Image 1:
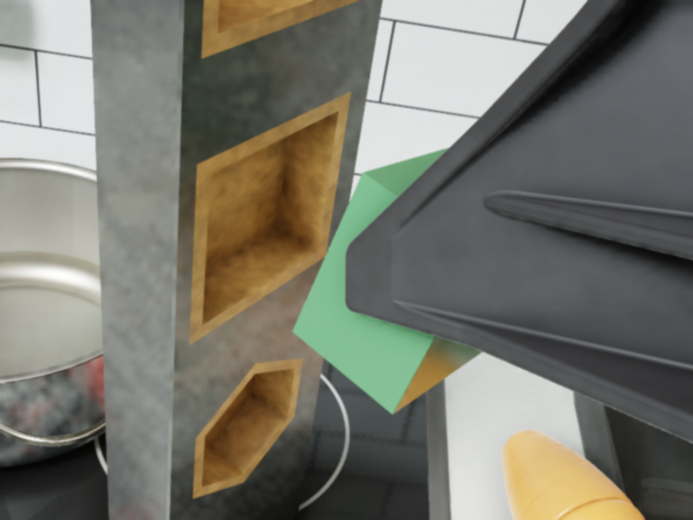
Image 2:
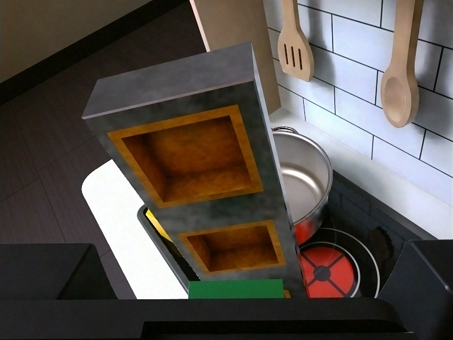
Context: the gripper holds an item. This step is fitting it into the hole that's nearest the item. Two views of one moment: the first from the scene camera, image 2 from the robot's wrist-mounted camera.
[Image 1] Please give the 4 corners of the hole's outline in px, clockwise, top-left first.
(210, 173), (338, 110), (318, 250), (202, 325)
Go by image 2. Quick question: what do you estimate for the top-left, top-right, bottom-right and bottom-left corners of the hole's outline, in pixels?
(186, 236), (266, 224), (279, 263), (209, 272)
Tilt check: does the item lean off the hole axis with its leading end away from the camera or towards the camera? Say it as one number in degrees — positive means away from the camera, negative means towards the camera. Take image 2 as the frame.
-7
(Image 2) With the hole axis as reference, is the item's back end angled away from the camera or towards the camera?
away
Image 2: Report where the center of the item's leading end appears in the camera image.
(236, 293)
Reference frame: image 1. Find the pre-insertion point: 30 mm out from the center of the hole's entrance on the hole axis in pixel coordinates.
(380, 282)
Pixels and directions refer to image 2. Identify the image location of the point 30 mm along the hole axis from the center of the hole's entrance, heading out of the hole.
(236, 308)
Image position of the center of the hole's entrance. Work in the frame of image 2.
(235, 250)
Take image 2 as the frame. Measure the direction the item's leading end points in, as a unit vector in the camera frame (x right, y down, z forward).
[-0.01, -0.82, 0.57]
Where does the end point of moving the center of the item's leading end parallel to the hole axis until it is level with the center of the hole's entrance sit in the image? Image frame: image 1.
(281, 178)
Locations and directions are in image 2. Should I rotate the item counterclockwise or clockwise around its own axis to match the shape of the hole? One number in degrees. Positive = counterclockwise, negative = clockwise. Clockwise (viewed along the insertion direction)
12
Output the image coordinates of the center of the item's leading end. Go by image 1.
(380, 234)
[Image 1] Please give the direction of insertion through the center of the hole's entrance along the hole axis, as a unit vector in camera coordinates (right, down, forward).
[-0.78, -0.46, 0.43]
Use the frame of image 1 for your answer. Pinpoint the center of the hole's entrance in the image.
(270, 217)
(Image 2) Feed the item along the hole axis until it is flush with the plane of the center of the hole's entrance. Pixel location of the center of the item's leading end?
(235, 241)
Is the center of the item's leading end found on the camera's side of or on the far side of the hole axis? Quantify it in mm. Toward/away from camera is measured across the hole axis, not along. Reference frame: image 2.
camera's side, 9.3 mm
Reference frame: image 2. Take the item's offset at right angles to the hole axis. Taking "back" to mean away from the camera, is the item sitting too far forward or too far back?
too far forward
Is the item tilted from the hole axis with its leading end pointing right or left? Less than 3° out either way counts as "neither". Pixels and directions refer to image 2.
neither
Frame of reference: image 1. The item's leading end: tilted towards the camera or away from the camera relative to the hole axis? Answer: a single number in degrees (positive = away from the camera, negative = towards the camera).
-4
